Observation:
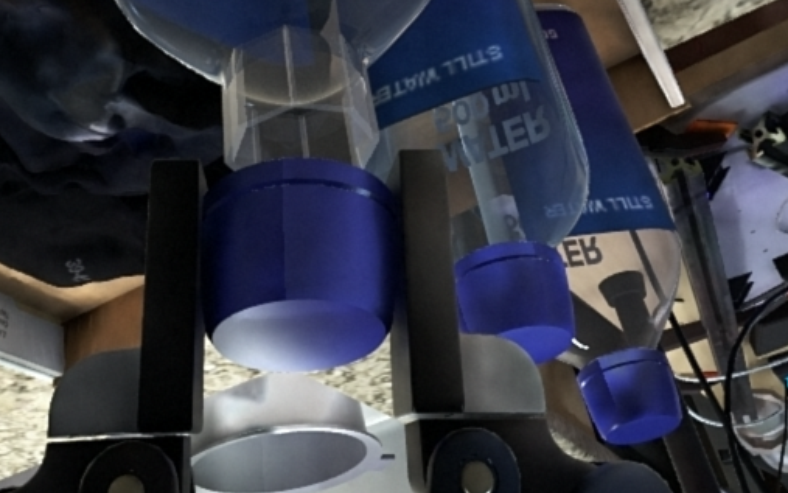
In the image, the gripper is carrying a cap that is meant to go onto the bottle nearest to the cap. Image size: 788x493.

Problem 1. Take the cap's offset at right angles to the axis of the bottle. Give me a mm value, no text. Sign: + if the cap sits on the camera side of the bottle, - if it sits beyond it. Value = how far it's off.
-2.3
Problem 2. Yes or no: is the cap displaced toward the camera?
No
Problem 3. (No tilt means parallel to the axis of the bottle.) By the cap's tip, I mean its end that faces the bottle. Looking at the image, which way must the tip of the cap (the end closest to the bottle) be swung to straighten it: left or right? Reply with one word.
left
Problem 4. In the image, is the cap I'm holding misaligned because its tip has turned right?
Yes
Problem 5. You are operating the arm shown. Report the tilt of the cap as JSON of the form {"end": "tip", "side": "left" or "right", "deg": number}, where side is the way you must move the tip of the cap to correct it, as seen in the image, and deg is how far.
{"end": "tip", "side": "left", "deg": 5}
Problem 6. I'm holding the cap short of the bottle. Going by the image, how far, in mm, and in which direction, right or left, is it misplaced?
1.9 mm, left
